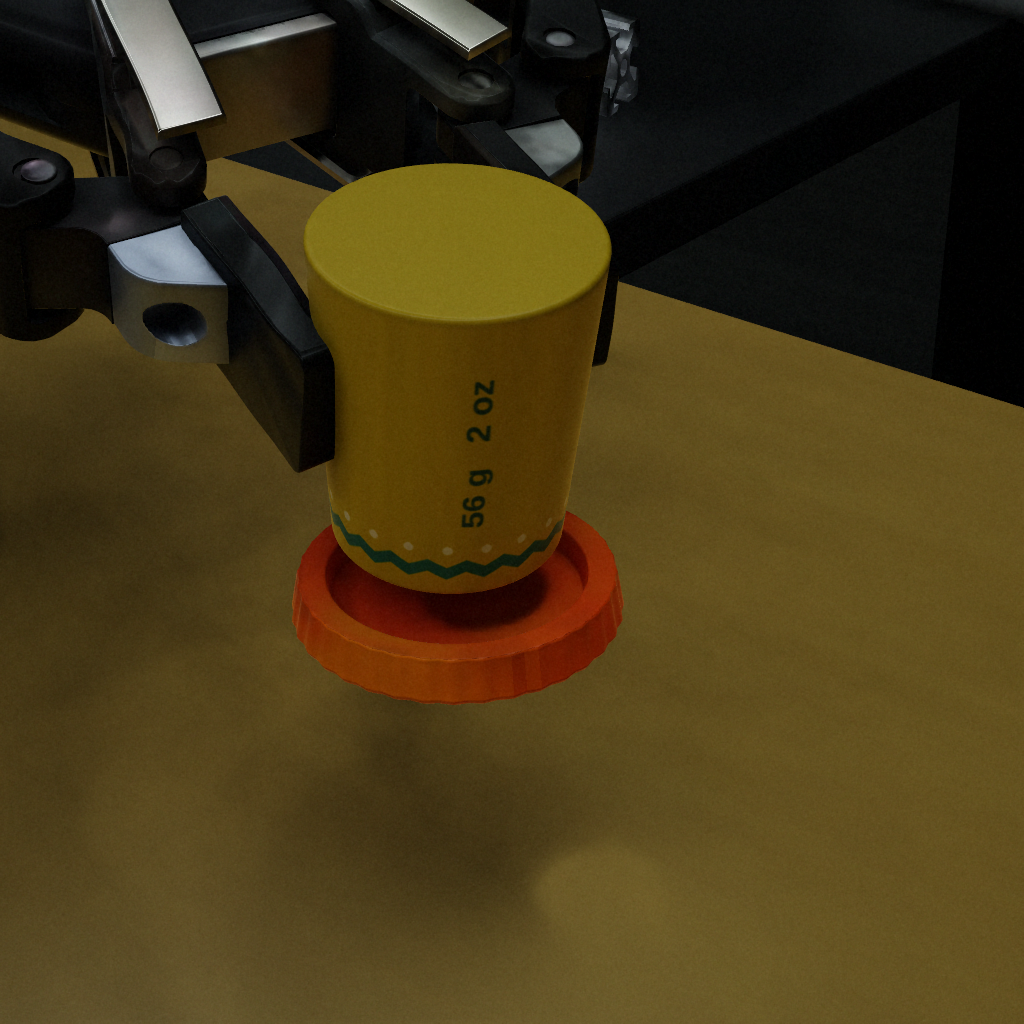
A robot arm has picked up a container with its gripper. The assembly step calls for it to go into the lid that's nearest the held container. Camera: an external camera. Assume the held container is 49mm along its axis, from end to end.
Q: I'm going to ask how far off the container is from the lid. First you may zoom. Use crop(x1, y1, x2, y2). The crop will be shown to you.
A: crop(160, 140, 760, 740)
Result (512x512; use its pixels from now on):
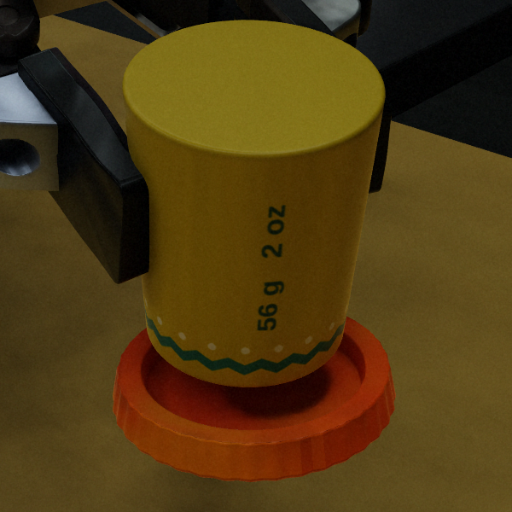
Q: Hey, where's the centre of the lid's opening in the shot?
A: x=253, y=365
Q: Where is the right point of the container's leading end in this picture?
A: x=343, y=327
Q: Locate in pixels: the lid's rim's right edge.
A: x=365, y=362
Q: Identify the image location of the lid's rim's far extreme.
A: x=252, y=308
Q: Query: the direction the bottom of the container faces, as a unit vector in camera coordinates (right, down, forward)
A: [-0.05, 0.79, 0.61]
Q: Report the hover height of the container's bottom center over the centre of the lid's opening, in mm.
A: 6.9 mm
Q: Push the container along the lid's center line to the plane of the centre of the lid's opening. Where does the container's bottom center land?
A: x=246, y=359
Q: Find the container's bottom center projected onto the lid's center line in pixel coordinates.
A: x=252, y=332
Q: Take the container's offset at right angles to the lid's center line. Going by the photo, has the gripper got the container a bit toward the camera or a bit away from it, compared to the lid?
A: A bit away from the camera, 2.2 mm.
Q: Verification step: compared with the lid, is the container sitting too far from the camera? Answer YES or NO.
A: YES
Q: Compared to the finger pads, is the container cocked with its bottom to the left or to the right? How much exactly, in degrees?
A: Left, 3 deg
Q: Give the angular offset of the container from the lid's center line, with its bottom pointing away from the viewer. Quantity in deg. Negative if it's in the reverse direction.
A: 7
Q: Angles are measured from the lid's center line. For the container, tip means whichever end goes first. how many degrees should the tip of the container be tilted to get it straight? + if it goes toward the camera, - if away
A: +7°
